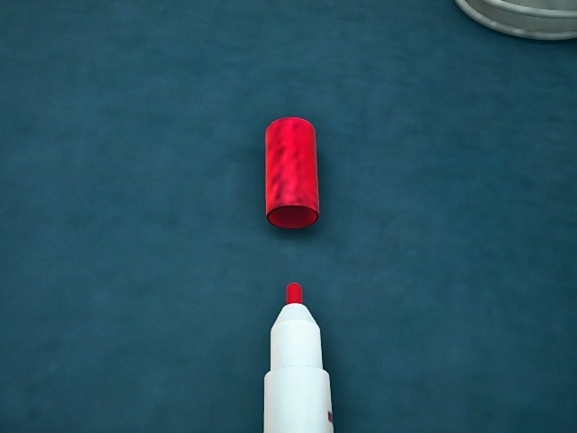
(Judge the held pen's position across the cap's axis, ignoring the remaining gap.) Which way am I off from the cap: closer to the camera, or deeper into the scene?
Closer to the camera.
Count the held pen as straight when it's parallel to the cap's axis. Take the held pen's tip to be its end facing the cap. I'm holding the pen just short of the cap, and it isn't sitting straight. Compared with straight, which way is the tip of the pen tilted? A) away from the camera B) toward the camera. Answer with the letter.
A
